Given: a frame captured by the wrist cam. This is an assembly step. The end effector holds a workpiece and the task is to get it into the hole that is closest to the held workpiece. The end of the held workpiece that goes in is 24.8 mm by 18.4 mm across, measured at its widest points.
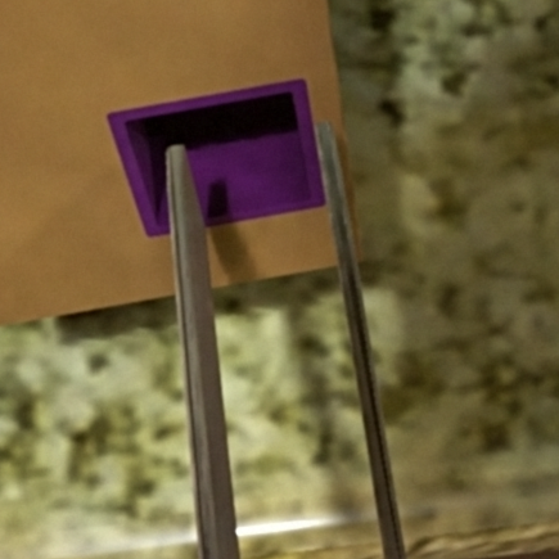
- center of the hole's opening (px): (222, 162)
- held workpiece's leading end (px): (258, 179)
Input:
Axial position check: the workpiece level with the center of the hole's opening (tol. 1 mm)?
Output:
no
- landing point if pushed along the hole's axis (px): (251, 134)
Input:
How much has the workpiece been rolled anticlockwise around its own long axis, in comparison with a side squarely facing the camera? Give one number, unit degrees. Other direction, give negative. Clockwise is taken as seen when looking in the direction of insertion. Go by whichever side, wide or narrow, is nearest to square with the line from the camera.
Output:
4.0
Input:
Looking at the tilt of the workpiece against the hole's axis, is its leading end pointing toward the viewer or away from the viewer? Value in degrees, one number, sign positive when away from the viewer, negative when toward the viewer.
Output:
4.5
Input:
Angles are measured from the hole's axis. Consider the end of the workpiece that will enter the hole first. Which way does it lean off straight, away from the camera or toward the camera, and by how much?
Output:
Away from the camera, 4.5°
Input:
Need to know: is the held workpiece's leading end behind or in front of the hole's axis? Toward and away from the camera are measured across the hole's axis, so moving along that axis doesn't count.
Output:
in front
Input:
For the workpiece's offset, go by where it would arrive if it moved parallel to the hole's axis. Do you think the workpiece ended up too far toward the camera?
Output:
Yes
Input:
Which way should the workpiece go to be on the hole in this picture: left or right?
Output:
left
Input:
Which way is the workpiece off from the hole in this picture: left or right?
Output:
right
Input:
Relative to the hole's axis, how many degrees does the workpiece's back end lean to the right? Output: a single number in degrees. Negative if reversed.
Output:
-1.2
